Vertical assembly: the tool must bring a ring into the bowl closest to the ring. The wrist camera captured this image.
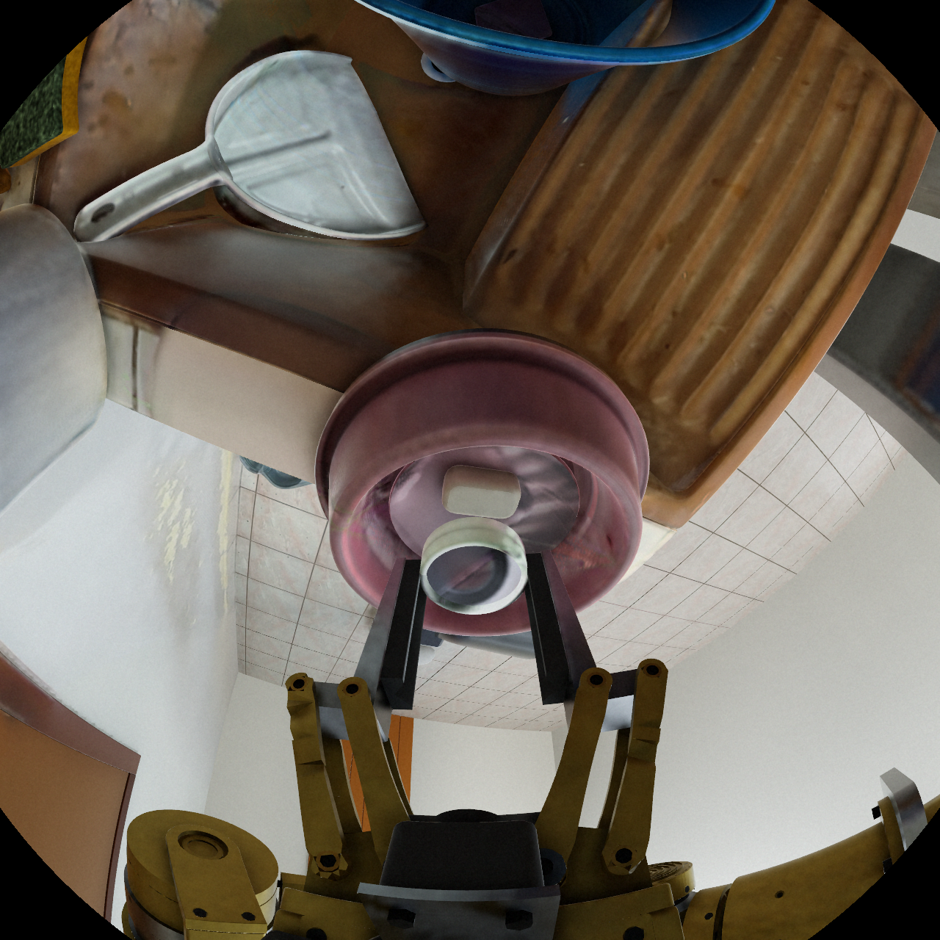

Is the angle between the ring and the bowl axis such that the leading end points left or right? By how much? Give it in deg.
1° right

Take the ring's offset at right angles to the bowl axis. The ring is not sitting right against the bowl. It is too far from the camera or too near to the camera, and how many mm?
Too near to the camera, by 19 mm.

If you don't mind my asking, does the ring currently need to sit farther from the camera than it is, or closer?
farther

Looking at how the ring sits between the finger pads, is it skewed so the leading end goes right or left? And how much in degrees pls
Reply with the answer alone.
0°

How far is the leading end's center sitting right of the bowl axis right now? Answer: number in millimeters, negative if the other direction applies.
-7

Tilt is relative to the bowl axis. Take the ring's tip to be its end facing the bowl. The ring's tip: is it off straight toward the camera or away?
Away, by 7°.

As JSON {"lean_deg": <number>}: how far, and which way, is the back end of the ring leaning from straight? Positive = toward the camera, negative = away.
{"lean_deg": 7}
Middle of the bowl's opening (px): (488, 564)
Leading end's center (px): (473, 556)
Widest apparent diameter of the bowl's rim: 282 px
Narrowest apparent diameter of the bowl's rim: 187 px
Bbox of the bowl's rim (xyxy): [345, 446, 626, 633]
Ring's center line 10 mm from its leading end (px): (474, 571)
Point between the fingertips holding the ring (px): (474, 571)
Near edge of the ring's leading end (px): (471, 515)
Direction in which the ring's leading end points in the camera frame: [0.00, -0.51, 0.86]
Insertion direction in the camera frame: [-0.02, -0.61, 0.79]
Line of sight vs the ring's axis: 43°
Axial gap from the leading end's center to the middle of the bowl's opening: 10 mm
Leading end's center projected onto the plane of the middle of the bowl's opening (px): (473, 541)
